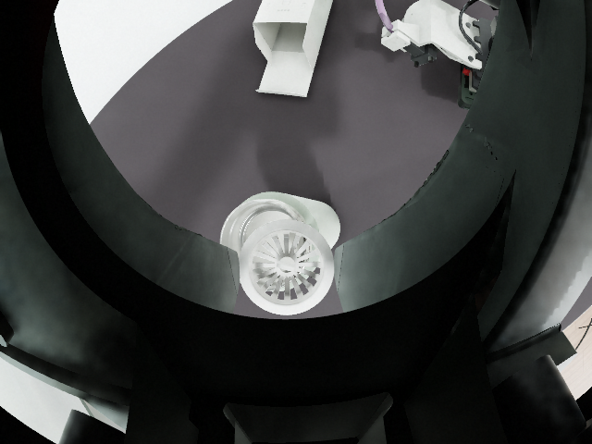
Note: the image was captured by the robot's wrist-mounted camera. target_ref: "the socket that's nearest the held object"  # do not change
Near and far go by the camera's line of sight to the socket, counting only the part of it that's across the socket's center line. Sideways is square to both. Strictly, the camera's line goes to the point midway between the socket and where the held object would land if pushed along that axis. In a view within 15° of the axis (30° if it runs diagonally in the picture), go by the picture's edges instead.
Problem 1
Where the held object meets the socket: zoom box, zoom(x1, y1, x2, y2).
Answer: zoom(200, 140, 440, 380)
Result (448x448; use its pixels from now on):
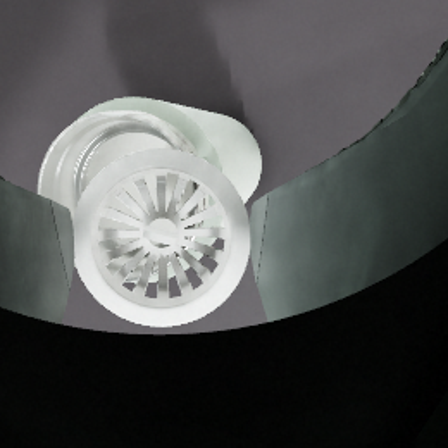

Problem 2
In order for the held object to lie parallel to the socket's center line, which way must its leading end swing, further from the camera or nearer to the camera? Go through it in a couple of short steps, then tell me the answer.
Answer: If it were straight, the held object would be seen about 20° from end-on
It's seen about 5° from end-on
Its rear end leans 20 - 5 = 15° nearer to the camera, so its leading end points further from the camera
Answer: Nearer

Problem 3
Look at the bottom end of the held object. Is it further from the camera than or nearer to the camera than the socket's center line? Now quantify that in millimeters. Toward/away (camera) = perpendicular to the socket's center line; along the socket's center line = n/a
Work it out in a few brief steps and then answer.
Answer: Leading end at (162, 232), socket at (112, 198)
Gap along the axis ≈ 6.6 mm
Pushed straight in, it lands at (168, 228)
Its miss has a component of 37.2 px nearer to the camera
Scale that way ≈ 3.3 px/mm
Offset = 37.2 / 3.3 = 11.3 mm
Answer: Nearer, 11.3 mm

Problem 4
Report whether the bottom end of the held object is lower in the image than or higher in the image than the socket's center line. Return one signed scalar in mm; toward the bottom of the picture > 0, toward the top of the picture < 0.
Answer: +14.6
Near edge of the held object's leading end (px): (213, 206)
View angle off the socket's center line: 23 deg
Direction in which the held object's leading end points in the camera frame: [-0.01, 0.07, 1.00]
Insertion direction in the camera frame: [0.24, -0.04, 0.97]
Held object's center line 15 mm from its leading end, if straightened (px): (144, 245)
